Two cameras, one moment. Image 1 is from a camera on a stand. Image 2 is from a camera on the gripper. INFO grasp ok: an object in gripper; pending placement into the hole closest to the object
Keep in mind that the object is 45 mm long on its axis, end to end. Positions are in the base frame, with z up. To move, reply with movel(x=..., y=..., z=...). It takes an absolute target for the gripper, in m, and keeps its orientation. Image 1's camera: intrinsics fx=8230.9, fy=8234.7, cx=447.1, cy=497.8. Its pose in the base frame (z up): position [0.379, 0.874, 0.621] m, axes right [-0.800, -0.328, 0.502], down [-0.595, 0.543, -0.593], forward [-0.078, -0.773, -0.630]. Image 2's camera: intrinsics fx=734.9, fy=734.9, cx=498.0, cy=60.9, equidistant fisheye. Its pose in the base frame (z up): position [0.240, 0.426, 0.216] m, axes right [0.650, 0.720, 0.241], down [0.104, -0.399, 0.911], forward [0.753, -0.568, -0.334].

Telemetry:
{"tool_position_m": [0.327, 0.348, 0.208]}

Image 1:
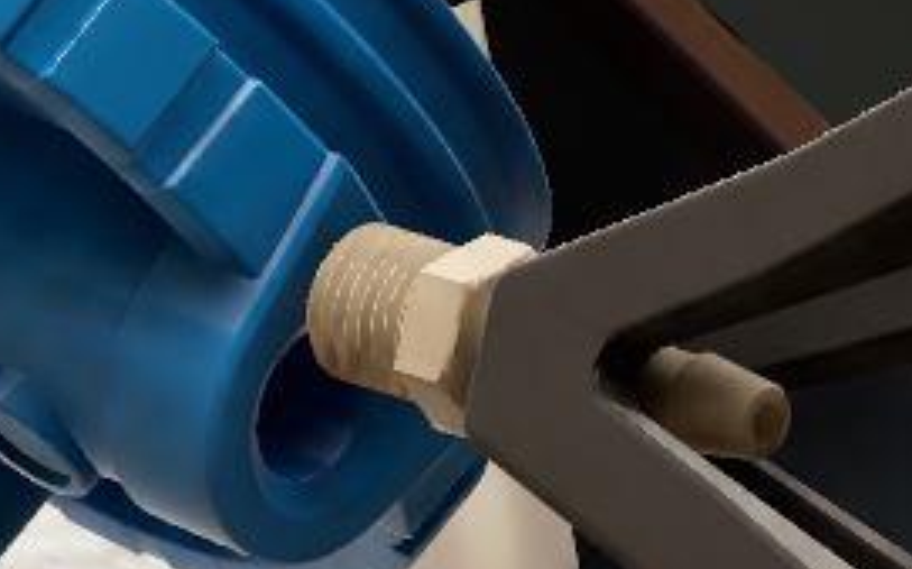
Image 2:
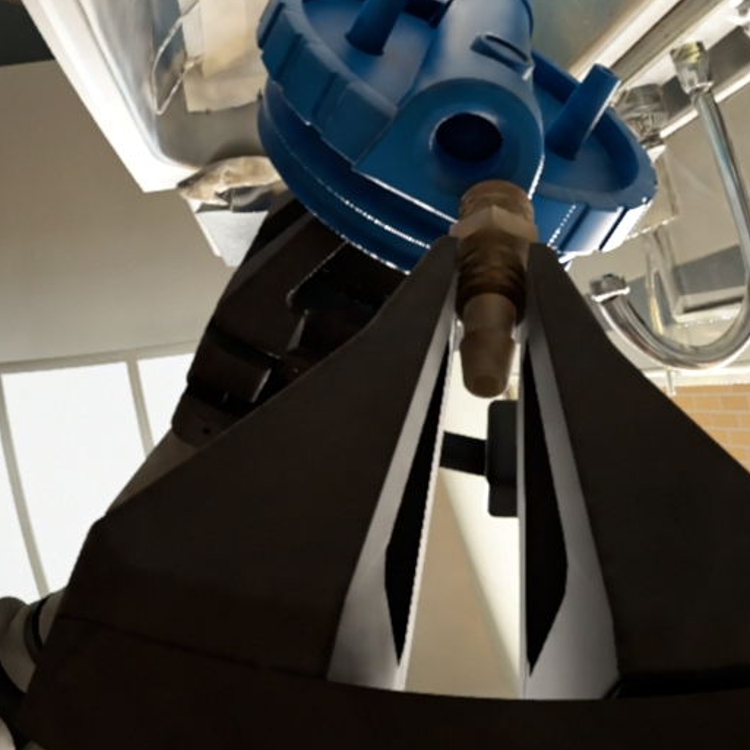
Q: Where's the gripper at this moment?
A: [0.327, 0.348, 0.208]

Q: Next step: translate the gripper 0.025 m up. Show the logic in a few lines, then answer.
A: Now at [0.327, 0.348, 0.208]
Move by [0.000, 0.000, 0.025]
x: 0.327 + 0.000 = 0.327
y: 0.348 + 0.000 = 0.348
z: 0.208 + 0.025 = 0.233
Answer: movel(x=0.327, y=0.348, z=0.233)

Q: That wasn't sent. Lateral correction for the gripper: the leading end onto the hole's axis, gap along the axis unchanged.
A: movel(x=0.320, y=0.349, z=0.199)
